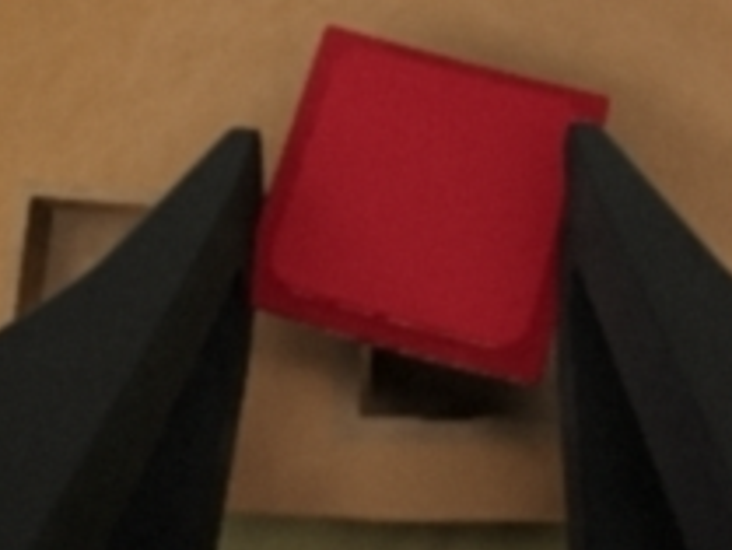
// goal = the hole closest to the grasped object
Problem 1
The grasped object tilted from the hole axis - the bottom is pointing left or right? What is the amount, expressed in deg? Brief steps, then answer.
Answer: Bottom at [425, 214]
10 mm back along its center line: [427, 199]
If it were straight, that would be at [415, 194]
The difference has a component of 12.8 px right
At about 9.8 px/mm, that's 12.8 / 9.8 = 1.3 mm
Its upper end leans asin(1.3 / 10) = 7° that way, so its bottom points left
Final answer: left, 7 degrees
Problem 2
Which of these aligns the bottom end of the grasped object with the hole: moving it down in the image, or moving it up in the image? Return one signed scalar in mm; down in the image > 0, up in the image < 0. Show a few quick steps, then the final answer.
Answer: Bottom at [425, 214], hole at [490, 295]
Gap along the axis ≈ 26.1 mm
Pushed straight in, it lands at [446, 254]
Its miss has a component of 43.2 px up in the image
Scale that way ≈ 7.25 px/mm
Offset = 43.2 / 7.25 = 6.0 mm
Final answer: 6.0
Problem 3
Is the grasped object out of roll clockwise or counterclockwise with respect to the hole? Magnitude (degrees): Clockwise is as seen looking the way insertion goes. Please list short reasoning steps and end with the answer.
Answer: Across its bottom, its midline runs from [287, 174] to [565, 248]
Matched to the hole, that would run from [280, 209] to [569, 213]
So it's rolled about 15° clockwise
Final answer: clockwise, 15 degrees
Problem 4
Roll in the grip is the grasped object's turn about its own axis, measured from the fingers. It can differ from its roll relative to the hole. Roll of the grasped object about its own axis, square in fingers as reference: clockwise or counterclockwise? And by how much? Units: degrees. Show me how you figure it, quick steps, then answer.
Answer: Across its bottom, its midline runs from [287, 174] to [565, 248]
Square in the fingers, that would run from [281, 205] to [569, 217]
So it's rolled about 13° clockwise
Final answer: clockwise, 13 degrees
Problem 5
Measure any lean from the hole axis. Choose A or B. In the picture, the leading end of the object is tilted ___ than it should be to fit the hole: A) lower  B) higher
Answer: B
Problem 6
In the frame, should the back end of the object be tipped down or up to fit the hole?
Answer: up
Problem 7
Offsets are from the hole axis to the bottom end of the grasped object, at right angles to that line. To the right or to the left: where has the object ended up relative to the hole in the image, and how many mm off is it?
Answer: To the left, 5.6 mm
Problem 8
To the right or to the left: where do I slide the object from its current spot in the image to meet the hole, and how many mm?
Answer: To the right, 5.6 mm
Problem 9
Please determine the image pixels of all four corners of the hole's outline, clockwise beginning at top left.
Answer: [366, 178], [613, 169], [623, 412], [358, 417]
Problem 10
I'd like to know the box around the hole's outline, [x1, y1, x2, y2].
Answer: [358, 169, 623, 417]
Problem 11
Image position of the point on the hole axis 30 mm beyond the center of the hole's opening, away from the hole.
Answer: [475, 258]
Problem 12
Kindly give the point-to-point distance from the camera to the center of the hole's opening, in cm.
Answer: 15.1 cm
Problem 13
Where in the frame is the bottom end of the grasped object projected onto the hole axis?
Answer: [477, 263]
